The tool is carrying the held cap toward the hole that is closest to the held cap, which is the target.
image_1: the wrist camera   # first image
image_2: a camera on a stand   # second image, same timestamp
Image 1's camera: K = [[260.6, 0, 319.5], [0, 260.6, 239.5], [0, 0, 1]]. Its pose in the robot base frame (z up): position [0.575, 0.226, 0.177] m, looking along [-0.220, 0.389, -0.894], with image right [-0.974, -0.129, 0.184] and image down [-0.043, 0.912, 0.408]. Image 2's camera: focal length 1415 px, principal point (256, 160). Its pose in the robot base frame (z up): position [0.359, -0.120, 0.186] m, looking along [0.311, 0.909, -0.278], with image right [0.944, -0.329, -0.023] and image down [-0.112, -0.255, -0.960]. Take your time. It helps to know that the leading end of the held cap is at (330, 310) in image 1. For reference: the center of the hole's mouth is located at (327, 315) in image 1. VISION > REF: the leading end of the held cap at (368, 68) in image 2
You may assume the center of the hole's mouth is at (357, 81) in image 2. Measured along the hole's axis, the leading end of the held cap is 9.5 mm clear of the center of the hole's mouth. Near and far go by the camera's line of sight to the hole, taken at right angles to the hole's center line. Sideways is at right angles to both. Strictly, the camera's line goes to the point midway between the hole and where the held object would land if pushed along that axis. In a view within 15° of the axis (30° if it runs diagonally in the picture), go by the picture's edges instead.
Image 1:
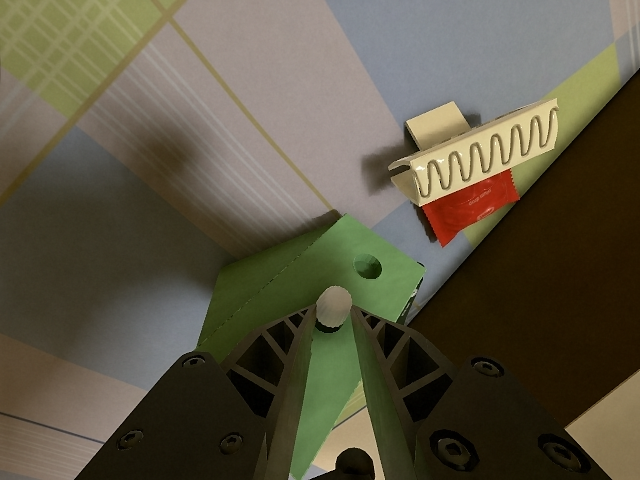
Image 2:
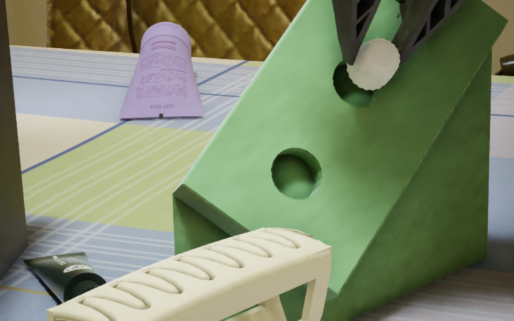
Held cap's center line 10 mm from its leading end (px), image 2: (379, 59)
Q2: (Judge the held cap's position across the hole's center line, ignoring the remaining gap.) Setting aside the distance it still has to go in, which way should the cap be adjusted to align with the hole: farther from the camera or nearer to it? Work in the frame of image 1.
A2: Farther
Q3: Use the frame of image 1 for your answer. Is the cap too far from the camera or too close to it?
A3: Too close to the camera, by 2 mm.
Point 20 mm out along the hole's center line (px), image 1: (337, 297)
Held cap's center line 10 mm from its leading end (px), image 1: (336, 301)
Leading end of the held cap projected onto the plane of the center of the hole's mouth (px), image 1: (326, 318)
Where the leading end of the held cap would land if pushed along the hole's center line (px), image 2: (358, 76)
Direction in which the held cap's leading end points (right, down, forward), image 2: [-0.28, 0.23, 0.93]
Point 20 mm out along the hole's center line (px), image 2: (378, 63)
